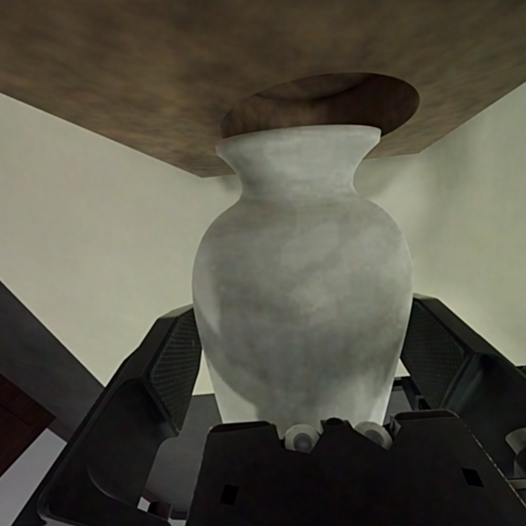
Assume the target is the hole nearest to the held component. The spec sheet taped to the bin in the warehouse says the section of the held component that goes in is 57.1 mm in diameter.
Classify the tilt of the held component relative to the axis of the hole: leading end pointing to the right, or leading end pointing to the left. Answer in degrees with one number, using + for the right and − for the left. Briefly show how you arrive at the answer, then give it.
Leading end at (295, 141)
50 mm back along its center line: (298, 294)
If it were straight, that would be at (302, 303)
The difference has a component of 4.5 px to the left
At about 2.68 px/mm, that's 4.5 / 2.68 = 1.7 mm
Its back end leans asin(1.7 / 50) = 2° that way, so its leading end points to the right
Answer: 2

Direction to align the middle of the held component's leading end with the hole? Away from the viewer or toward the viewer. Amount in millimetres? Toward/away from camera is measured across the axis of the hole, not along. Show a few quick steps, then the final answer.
Leading end at (295, 141), hole at (313, 130)
Gap along the axis ≈ 6.3 mm
Pushed straight in, it lands at (294, 115)
Its miss has a component of 17.0 px toward the viewer
Scale that way ≈ 1.35 px/mm
Offset = 17.0 / 1.35 = 12.6 mm
Answer: 12.6 mm away

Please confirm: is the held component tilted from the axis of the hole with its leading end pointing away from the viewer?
No
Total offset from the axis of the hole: 13.8 mm
